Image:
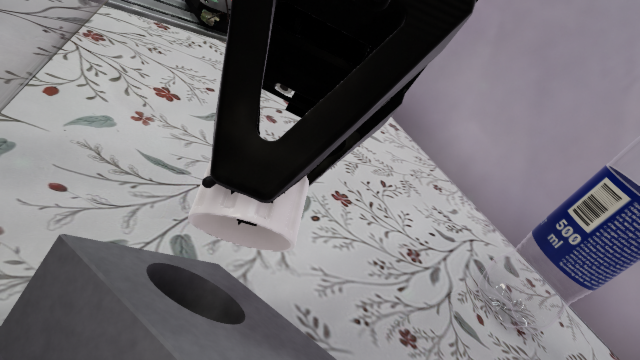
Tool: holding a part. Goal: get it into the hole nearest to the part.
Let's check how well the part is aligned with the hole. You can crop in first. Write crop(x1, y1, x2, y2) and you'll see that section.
crop(100, 130, 330, 360)
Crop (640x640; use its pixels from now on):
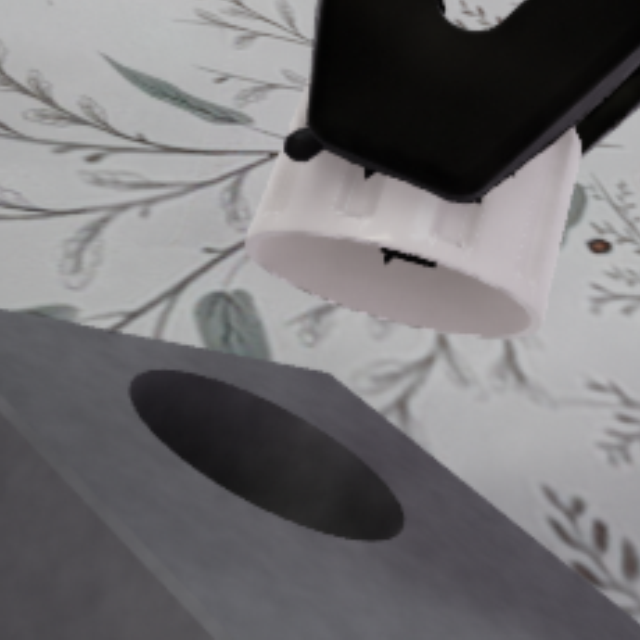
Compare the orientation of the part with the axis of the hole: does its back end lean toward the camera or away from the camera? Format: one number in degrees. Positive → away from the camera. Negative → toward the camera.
23
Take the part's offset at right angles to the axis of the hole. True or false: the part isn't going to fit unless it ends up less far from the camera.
False
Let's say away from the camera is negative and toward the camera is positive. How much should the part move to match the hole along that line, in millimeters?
-4 mm
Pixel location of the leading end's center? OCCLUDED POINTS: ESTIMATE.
(394, 289)
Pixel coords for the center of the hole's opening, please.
(272, 451)
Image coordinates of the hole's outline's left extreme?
(136, 375)
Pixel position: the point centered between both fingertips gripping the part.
(385, 209)
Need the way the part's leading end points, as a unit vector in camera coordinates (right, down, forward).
[-0.21, 0.89, -0.40]
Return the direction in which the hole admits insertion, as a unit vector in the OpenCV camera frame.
[-0.51, 0.86, -0.06]
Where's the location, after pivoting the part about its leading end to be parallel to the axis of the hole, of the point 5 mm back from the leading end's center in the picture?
(422, 243)
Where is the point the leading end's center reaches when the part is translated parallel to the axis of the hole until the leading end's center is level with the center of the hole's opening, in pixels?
(283, 473)
